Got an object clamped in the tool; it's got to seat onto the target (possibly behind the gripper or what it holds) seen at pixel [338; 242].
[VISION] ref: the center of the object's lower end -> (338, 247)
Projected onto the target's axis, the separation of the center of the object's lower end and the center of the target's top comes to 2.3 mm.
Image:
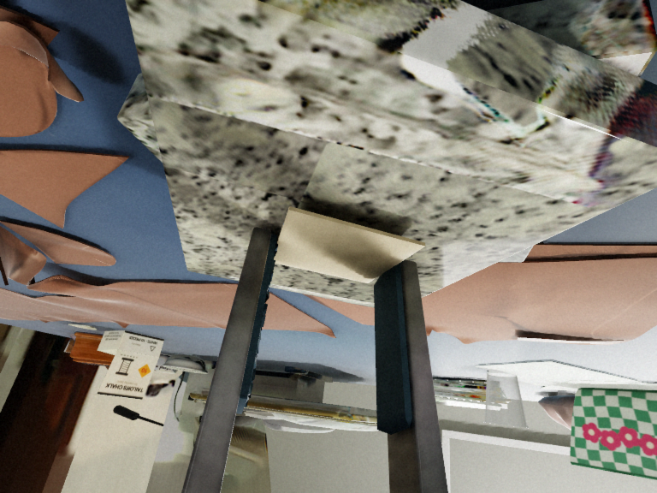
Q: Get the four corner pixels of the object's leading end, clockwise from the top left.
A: (291, 202), (428, 234), (368, 275), (272, 256)
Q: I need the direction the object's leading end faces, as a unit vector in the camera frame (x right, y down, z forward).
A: [0.13, -0.93, 0.35]
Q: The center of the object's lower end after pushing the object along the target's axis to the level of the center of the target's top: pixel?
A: (338, 241)
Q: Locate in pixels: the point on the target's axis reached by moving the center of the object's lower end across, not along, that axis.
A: (338, 248)
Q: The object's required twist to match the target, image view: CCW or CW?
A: CW
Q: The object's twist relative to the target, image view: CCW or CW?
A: CCW
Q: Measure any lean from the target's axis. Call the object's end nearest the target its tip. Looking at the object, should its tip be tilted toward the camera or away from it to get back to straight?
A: away
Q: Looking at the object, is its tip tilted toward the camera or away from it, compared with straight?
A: toward
